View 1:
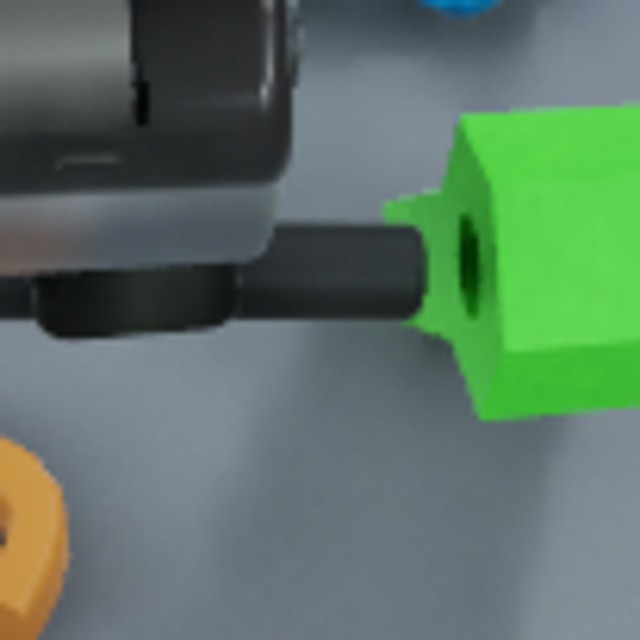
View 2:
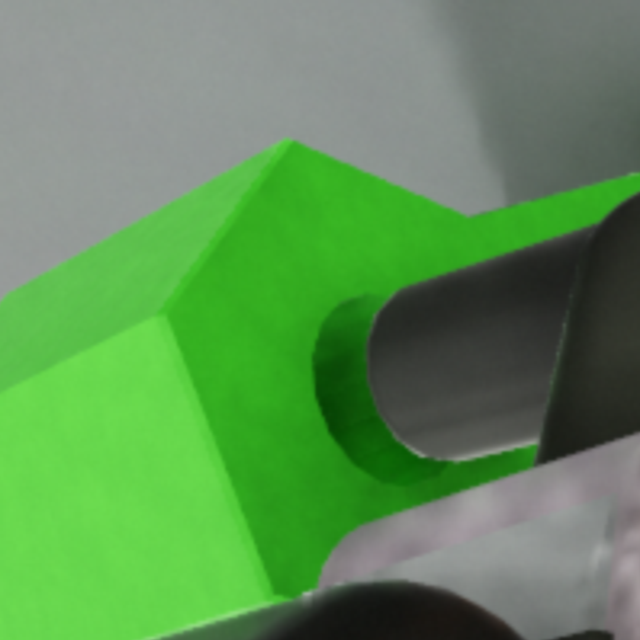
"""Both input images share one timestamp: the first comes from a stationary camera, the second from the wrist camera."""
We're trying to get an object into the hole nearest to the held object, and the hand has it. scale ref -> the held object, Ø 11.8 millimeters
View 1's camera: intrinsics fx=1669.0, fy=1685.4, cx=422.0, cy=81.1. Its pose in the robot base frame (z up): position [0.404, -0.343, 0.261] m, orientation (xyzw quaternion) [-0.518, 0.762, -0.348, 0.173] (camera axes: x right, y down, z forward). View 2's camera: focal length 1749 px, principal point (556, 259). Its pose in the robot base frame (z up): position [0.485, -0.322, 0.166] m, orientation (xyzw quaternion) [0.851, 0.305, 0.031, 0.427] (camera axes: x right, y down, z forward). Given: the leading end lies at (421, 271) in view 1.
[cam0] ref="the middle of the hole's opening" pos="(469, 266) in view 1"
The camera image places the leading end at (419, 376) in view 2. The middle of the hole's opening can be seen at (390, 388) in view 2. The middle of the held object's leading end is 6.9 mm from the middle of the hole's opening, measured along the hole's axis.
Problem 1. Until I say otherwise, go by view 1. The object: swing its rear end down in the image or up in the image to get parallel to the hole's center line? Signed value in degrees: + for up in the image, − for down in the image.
-4

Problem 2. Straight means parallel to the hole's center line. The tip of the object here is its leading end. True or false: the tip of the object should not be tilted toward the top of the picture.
False

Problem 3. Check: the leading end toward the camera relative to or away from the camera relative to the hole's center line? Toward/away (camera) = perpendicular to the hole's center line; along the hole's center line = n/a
Toward

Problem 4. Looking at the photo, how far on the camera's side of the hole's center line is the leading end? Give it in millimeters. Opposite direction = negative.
4.2

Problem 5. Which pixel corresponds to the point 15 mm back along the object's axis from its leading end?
(300, 270)

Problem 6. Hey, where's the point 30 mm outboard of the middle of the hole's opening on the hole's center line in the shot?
(231, 283)

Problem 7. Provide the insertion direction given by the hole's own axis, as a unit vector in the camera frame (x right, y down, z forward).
[0.98, -0.05, 0.19]

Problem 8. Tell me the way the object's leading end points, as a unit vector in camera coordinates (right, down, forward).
[0.98, 0.03, 0.20]

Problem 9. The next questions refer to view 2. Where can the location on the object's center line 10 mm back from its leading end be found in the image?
(532, 344)

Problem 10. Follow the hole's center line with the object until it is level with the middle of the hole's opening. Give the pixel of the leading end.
(350, 404)

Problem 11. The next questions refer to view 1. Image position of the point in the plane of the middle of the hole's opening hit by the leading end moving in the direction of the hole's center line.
(476, 267)

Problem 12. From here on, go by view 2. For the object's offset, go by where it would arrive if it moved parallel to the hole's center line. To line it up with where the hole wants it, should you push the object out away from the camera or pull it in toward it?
Push out
